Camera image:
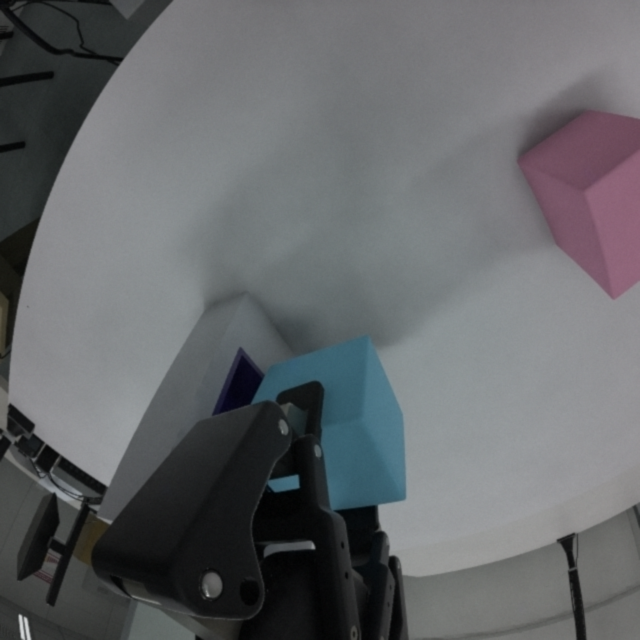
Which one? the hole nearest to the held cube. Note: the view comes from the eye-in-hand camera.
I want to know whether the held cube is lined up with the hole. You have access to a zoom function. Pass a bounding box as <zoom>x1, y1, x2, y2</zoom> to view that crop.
<zoom>130, 320, 420, 610</zoom>
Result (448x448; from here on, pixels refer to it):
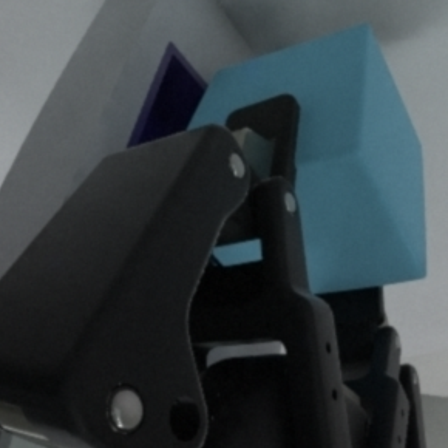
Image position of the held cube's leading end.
(233, 183)
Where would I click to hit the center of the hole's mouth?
(202, 176)
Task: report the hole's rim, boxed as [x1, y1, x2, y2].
[114, 52, 260, 293]
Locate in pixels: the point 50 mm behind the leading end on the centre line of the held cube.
(369, 155)
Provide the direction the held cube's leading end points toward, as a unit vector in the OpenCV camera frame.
[-0.89, 0.32, 0.33]
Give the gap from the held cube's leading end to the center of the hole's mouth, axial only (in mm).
4.7 mm
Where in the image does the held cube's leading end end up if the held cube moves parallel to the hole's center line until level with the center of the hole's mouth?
(222, 185)
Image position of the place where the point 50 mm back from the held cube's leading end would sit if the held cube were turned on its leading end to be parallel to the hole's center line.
(368, 156)
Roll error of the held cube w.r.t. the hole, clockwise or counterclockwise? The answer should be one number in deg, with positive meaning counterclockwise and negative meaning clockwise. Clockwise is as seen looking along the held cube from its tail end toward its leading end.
-10.6
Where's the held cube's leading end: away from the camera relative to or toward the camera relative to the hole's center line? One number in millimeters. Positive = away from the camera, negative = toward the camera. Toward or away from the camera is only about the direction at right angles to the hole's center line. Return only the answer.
10.7
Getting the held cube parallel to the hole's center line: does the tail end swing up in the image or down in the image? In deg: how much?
Down, 0.3 degrees
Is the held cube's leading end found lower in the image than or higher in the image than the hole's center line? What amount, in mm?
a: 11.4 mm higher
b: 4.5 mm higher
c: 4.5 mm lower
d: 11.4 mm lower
c
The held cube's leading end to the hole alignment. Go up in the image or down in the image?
Up
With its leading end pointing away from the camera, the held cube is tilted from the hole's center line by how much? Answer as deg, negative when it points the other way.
-1.2
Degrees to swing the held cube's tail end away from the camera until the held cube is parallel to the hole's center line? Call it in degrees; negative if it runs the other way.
-1.2
